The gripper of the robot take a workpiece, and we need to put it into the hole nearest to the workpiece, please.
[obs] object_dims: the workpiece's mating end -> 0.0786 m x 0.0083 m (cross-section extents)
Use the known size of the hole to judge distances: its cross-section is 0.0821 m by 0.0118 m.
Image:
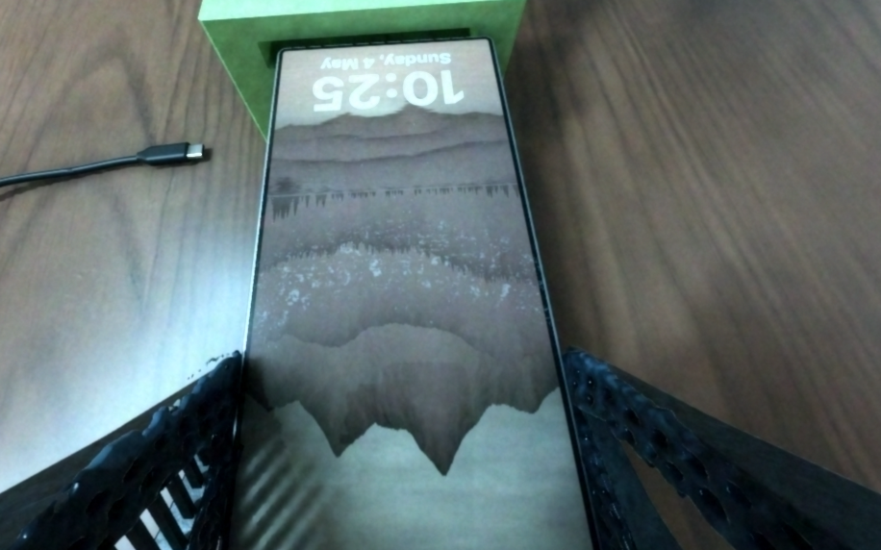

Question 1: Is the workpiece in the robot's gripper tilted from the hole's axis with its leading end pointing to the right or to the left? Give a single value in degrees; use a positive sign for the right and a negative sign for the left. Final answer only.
0
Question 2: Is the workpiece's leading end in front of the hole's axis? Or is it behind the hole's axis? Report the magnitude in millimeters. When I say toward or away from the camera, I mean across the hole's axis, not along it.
In front, 2 mm
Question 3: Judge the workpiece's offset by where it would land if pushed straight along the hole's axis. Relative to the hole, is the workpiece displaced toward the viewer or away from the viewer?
Toward the viewer
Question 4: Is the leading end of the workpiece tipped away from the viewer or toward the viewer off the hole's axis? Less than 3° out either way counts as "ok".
ok
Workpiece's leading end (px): (386, 50)
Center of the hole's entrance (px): (368, 49)
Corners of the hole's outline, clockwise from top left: (256, 41), (479, 26), (473, 55), (267, 69)
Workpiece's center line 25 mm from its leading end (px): (388, 101)
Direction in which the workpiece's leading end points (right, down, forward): [-0.02, -0.92, 0.38]
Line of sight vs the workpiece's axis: 38°
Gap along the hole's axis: 3 mm
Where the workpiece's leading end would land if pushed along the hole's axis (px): (386, 44)
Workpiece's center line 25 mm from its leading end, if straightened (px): (388, 101)
